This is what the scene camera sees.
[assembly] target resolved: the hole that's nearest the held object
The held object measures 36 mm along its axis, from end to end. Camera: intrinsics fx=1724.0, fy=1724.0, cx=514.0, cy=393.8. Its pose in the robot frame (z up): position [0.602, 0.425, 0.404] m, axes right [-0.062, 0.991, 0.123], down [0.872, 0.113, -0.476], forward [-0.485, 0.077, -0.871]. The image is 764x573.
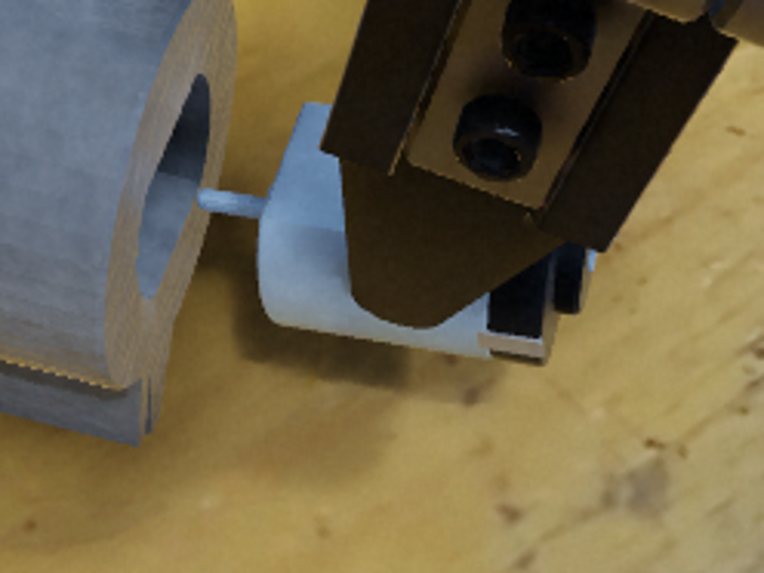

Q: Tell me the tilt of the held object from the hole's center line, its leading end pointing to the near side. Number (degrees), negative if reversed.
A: -6.8
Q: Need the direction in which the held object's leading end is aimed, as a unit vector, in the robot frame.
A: [-0.15, -0.98, -0.15]
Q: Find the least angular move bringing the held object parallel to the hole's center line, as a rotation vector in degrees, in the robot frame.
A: [-8, 1, -1]
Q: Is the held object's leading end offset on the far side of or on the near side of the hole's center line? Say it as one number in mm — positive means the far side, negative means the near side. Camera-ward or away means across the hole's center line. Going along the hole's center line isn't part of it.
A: +0.1
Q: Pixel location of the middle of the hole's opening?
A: (175, 187)
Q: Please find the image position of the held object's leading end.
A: (200, 198)
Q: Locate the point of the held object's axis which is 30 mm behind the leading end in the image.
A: (525, 250)
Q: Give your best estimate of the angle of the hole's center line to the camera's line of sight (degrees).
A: 77.5°
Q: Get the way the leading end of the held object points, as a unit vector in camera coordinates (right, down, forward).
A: [-0.98, -0.17, 0.13]
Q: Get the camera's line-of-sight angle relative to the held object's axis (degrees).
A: 71.6°
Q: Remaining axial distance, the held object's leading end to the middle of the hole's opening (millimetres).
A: 2.4 mm
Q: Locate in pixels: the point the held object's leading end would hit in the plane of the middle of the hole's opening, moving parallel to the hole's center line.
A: (174, 191)
